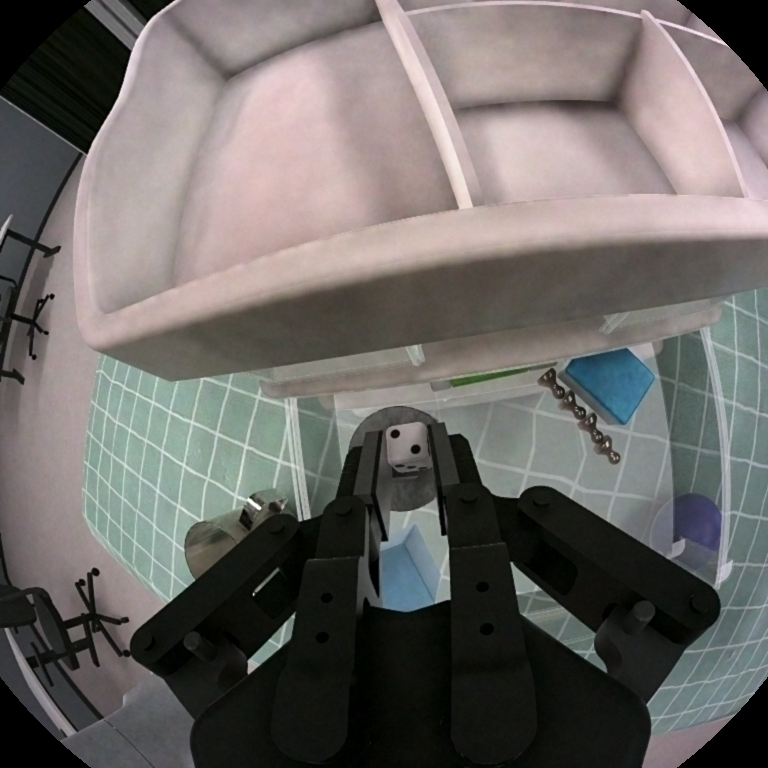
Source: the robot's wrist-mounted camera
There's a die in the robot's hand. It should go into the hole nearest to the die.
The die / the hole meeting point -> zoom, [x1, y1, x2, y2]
[340, 380, 500, 540]
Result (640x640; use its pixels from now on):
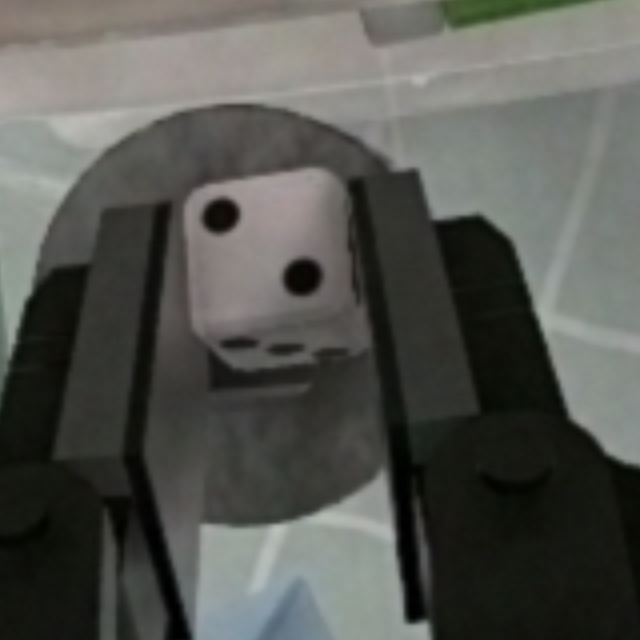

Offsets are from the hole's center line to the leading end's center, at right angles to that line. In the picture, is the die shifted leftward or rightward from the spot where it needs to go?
It's shifted rightward.

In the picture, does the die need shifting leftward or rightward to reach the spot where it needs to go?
It needs shifting leftward.

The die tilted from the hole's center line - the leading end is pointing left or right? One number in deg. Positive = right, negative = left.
+4

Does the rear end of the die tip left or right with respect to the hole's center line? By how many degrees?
Left, 4°

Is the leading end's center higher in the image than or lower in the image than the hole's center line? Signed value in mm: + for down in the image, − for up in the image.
-3.5

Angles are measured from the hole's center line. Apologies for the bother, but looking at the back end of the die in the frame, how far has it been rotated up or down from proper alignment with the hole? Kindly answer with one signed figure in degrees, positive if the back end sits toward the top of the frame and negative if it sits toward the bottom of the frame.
+21°

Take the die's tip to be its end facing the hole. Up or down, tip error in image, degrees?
Down 21°

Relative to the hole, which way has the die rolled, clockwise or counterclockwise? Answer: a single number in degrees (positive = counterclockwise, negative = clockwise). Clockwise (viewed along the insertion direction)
+3

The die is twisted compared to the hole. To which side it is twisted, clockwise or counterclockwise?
Counterclockwise

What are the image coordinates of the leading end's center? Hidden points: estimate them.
(297, 296)

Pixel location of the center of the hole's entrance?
(232, 318)

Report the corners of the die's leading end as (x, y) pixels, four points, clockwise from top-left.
(222, 239), (362, 217), (377, 356), (230, 376)

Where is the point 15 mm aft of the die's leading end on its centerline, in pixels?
(263, 249)

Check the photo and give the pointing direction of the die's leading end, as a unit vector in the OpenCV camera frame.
[0.30, 0.48, 0.82]

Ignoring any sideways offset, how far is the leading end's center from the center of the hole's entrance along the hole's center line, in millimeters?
Hard to tell from nearly end-on: roughly 4 to 20 mm. A look from the side would help.

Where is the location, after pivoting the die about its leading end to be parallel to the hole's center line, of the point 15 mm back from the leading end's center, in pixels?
(272, 307)
